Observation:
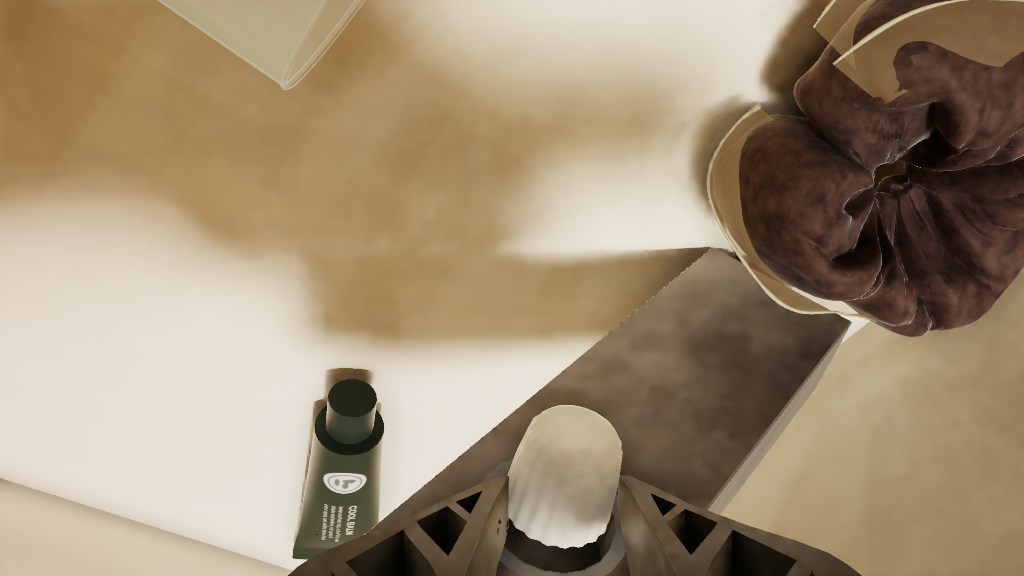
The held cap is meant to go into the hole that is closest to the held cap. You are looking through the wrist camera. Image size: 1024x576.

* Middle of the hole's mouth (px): [552, 515]
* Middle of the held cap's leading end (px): [555, 504]
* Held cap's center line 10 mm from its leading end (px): [571, 451]
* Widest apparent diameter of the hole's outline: 131 px
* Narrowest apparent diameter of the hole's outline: 102 px
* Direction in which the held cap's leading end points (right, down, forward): [-0.19, 0.84, 0.51]
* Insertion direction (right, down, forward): [-0.18, 0.78, 0.60]
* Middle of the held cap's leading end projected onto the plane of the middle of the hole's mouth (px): [551, 518]
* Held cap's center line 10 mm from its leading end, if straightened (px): [571, 457]

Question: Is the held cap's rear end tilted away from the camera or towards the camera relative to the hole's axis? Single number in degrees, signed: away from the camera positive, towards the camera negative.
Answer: 6
